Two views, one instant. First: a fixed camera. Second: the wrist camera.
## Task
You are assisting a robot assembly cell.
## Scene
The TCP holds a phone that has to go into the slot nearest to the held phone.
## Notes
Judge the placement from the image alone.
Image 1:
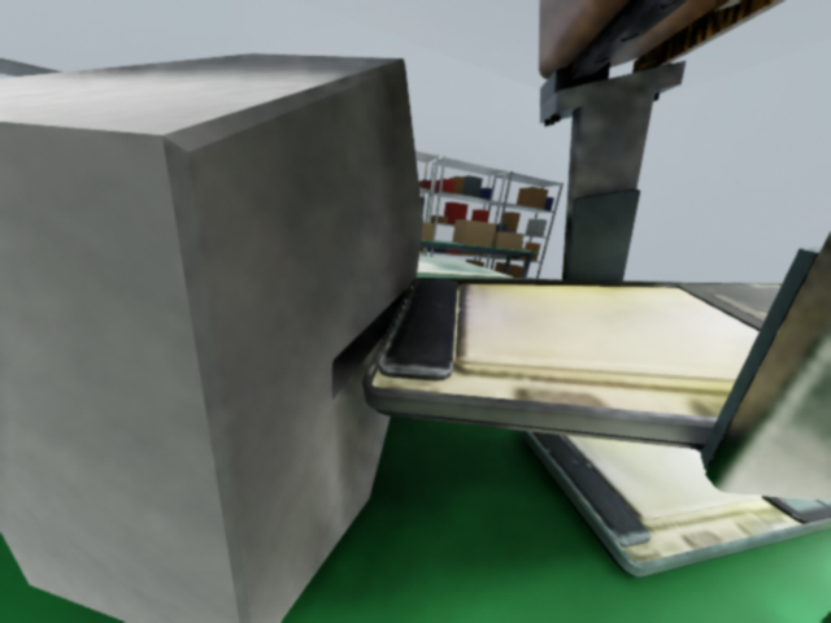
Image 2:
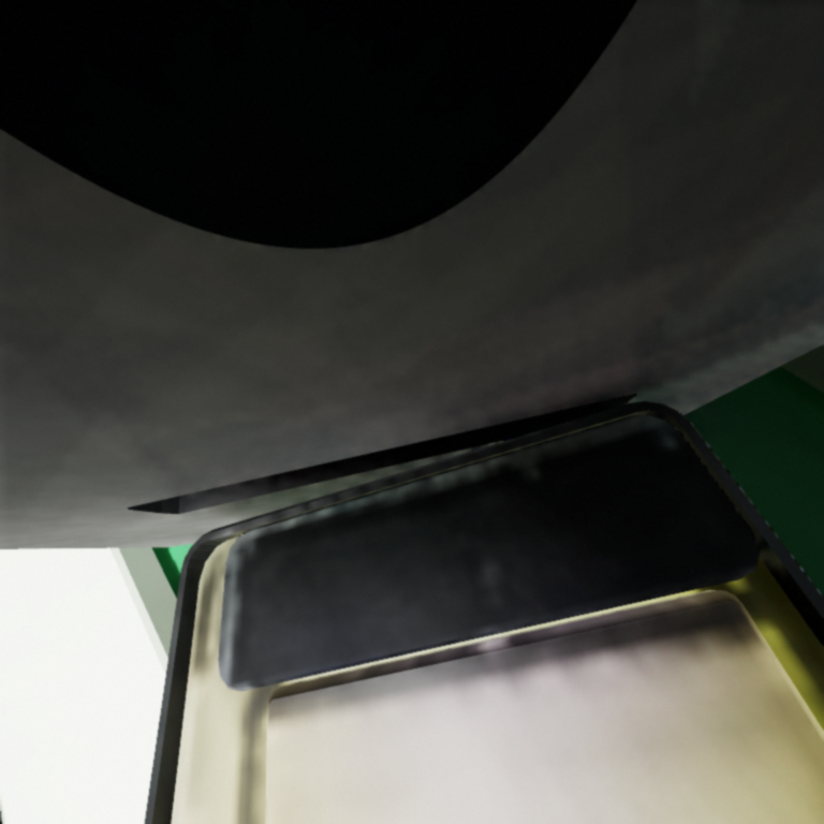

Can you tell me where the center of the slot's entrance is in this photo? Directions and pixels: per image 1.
(384, 322)

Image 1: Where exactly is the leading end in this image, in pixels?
(395, 323)

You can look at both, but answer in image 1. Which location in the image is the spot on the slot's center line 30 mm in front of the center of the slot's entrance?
(466, 337)

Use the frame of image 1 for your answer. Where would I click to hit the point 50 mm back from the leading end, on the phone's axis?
(539, 329)

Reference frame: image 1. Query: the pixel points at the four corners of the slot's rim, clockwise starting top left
(332, 360), (407, 287), (405, 307), (331, 401)

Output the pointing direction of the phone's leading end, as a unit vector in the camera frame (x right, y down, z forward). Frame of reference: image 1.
[-0.99, -0.04, 0.17]

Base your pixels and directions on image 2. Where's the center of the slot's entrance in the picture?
(392, 457)

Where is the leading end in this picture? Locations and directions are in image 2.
(408, 477)

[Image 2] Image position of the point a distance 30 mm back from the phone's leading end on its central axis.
(462, 728)

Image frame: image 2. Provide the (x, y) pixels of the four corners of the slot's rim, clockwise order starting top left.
(122, 508), (641, 392), (606, 417), (175, 514)

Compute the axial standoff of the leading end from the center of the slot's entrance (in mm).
4 mm

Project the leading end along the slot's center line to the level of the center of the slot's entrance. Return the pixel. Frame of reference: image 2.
(403, 455)

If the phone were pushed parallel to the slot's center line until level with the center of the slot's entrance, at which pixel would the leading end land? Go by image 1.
(385, 321)

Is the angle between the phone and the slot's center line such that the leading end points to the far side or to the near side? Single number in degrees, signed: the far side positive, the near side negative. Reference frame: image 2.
+7.4

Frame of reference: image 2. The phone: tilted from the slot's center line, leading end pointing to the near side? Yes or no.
No

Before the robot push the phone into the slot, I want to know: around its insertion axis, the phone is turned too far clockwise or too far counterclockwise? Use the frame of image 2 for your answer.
Too far counterclockwise

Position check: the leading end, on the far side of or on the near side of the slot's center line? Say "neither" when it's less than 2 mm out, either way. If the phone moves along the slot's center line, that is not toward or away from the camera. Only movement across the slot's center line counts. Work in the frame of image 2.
neither

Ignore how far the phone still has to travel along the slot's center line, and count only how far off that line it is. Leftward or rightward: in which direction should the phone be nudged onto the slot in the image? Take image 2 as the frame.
Leftward
